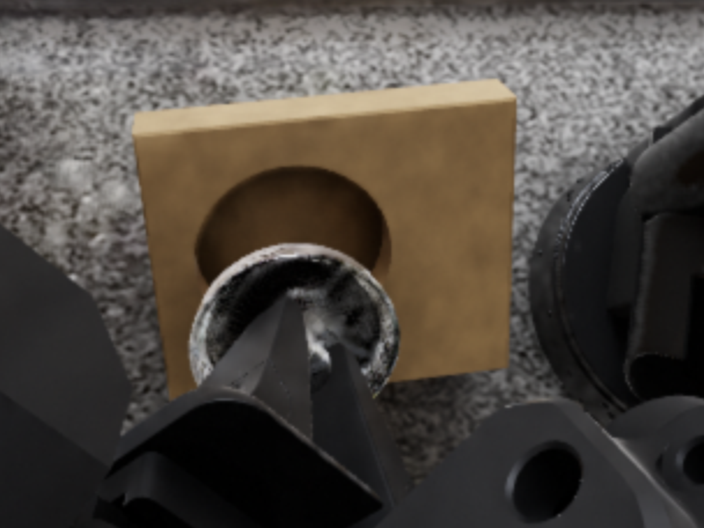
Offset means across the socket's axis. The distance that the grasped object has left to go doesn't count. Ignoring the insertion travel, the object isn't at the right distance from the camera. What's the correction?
Bring it closer to the camera.
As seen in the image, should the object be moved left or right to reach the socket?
Right
